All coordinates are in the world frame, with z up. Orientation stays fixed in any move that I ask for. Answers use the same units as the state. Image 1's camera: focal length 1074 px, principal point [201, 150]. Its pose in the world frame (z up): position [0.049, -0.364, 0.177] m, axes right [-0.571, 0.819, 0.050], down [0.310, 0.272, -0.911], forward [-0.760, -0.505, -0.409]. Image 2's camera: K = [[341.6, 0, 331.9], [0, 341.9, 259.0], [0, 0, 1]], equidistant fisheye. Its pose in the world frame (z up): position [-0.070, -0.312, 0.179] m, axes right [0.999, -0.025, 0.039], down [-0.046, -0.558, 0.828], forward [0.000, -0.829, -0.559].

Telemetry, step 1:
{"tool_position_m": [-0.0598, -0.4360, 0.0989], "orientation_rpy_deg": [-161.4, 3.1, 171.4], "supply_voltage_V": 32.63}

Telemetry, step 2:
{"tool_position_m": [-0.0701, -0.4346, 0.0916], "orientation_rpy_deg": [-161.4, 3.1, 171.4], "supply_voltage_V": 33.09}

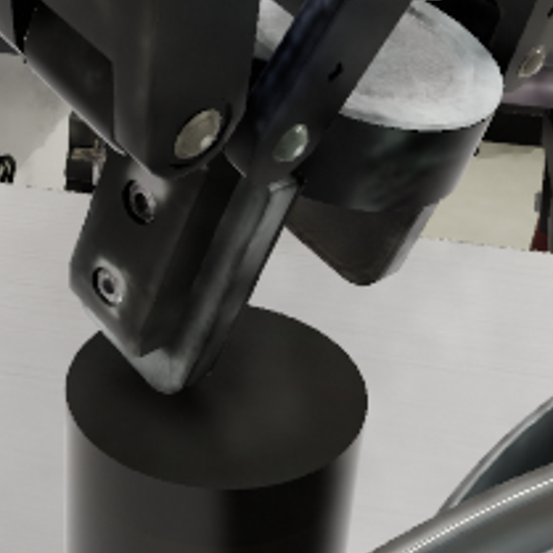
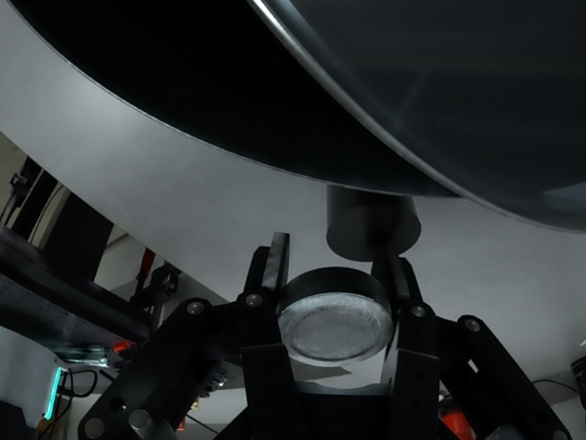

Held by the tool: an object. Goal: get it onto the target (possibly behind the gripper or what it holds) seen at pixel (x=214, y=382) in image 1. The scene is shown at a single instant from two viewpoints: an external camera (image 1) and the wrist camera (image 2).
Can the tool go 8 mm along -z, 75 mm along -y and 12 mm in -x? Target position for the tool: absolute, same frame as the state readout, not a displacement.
[-0.0821, -0.5096, 0.0836]
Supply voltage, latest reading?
33.09 V
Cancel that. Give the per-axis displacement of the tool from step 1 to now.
[-0.0103, 0.0014, -0.0073]
